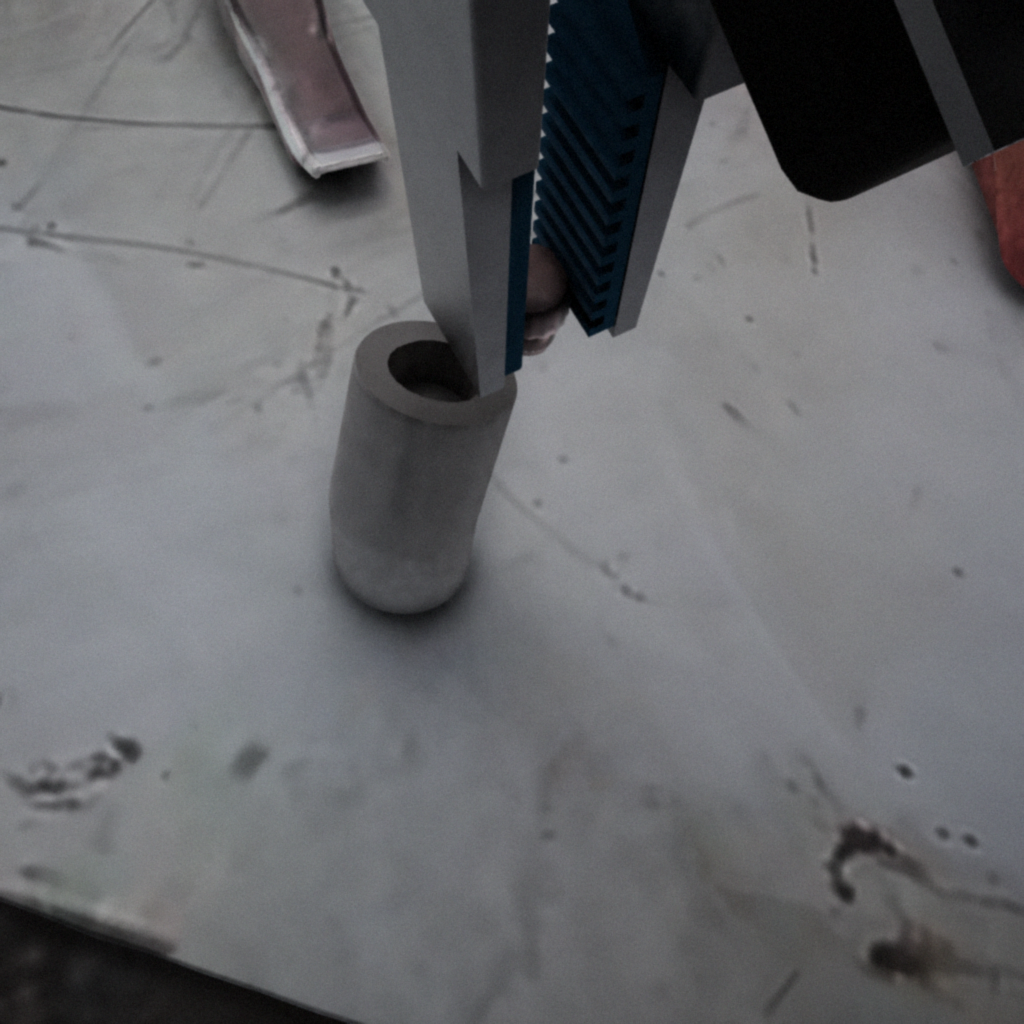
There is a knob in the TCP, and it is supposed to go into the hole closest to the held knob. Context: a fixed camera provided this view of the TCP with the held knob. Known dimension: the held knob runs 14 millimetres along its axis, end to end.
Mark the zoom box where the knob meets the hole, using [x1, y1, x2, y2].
[300, 70, 730, 500]
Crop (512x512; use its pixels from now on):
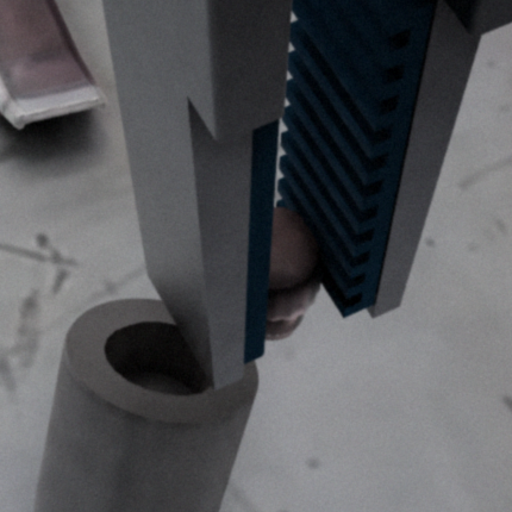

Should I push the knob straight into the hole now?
Not yet. Tilt the knob's back end 7.6° to the right and 24.9° further from the camera, pivoting on its leading end. Shift the knob 11.0 mm to the left and 1.0 mm further from the camera. Then slide it straight in.
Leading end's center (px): (269, 315)
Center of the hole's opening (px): (163, 357)
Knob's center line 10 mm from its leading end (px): (273, 268)
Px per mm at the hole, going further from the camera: 4.9
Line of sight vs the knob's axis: 31.4°
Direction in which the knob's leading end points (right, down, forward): [-0.03, 0.38, 0.92]
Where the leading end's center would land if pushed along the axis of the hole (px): (247, 387)
